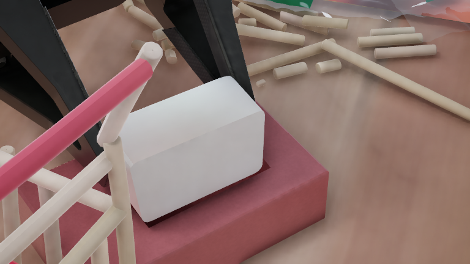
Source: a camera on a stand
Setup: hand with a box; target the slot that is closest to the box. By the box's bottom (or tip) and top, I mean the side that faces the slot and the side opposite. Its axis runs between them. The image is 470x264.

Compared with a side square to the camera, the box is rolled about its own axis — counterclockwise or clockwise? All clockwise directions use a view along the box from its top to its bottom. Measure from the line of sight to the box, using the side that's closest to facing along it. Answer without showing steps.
counterclockwise

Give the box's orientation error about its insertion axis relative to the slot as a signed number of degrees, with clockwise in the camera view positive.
3°

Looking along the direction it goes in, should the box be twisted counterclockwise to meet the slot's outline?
Yes.

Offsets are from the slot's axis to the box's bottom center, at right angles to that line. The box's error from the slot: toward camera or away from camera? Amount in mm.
Toward camera, 4.2 mm.

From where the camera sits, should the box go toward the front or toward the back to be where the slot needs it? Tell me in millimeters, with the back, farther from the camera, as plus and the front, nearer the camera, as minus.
+4.2 mm
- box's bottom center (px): (186, 178)
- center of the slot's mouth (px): (194, 176)
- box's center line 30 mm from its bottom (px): (185, 118)
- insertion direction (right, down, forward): [0.00, 0.72, 0.70]
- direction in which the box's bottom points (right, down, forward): [-0.01, 0.71, 0.70]
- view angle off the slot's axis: 43°
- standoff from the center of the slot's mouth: 3.6 mm
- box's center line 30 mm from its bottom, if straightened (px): (184, 117)
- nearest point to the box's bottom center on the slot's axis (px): (194, 169)
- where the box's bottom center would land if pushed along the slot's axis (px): (187, 185)
